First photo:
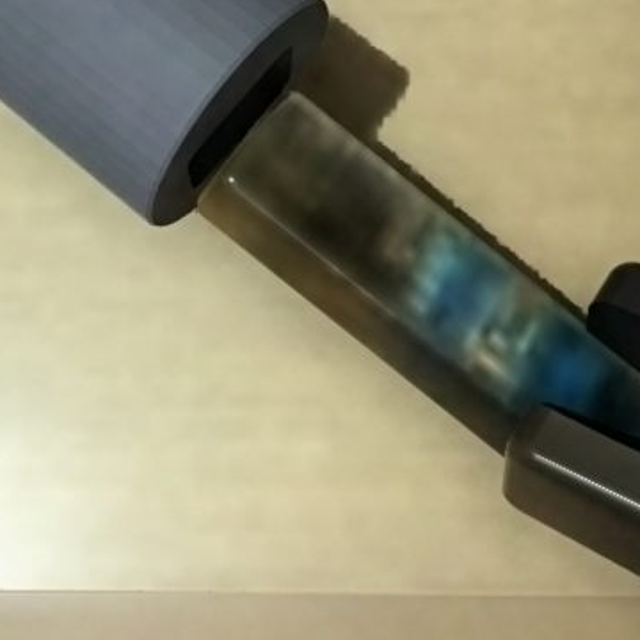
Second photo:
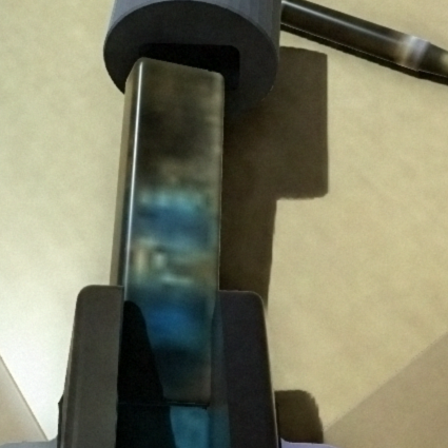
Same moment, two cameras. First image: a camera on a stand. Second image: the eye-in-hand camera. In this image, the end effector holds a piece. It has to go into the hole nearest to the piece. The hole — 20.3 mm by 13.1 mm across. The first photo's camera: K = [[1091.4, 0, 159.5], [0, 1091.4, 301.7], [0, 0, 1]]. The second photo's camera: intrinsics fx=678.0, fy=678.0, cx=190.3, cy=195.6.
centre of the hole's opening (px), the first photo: [241, 119]
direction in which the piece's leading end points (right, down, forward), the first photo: [-0.78, -0.62, -0.05]
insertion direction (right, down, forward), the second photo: [0.10, -0.84, 0.54]
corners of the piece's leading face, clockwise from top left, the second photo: [137, 51], [227, 70], [208, 94], [124, 78]
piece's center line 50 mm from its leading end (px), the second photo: [161, 322]
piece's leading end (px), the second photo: [175, 74]
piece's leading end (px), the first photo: [239, 145]
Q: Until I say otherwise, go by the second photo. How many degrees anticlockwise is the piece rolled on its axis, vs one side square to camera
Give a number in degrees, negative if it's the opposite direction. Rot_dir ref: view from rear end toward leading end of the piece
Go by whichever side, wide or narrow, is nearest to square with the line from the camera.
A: -15
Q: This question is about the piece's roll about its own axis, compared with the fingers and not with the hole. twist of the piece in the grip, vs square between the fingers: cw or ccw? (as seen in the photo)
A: cw
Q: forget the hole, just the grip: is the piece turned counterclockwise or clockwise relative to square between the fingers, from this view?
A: clockwise
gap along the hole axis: 2.1 mm
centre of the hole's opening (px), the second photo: [189, 67]
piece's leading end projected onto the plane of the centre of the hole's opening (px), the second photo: [176, 66]
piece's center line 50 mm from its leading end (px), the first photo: [538, 386]
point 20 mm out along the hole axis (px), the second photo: [178, 145]
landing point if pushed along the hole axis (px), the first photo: [227, 135]
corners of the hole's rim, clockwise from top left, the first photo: [293, 40], [290, 80], [193, 192], [186, 162]
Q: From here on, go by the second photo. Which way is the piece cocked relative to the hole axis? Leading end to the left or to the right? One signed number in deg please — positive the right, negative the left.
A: -5
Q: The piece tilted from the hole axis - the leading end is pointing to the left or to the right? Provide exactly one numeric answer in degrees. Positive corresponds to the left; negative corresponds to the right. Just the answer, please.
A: 5
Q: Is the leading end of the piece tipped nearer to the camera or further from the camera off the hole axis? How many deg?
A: nearer, 13°
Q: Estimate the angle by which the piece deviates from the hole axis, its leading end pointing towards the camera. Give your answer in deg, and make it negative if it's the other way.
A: 13
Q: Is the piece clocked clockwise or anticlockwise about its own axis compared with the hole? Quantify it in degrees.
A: clockwise, 23°
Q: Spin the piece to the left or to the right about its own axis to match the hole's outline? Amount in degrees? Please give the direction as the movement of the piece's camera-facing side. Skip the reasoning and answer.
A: left, 23°
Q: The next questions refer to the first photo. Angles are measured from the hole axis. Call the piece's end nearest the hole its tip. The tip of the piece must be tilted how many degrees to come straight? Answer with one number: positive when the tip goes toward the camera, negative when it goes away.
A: -14°
